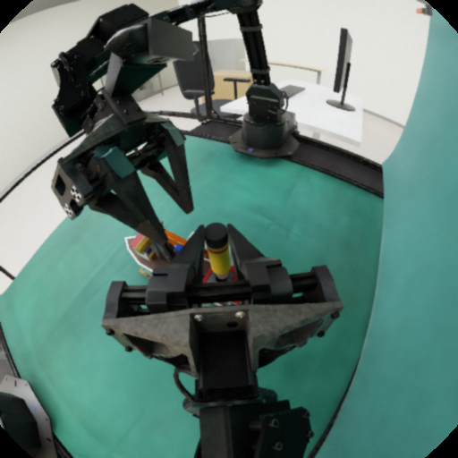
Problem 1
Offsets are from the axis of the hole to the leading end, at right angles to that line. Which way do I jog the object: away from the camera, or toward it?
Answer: toward

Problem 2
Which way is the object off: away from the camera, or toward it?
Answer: away

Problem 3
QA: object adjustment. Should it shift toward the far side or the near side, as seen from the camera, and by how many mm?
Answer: Near side, 2 mm

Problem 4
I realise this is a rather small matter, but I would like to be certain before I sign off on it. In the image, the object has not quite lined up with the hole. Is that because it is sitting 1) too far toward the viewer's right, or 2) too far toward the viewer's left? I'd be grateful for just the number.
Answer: 1

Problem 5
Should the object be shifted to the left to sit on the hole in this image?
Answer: Yes

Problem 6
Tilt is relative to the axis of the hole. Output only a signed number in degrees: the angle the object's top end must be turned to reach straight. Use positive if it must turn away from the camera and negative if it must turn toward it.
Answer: -3
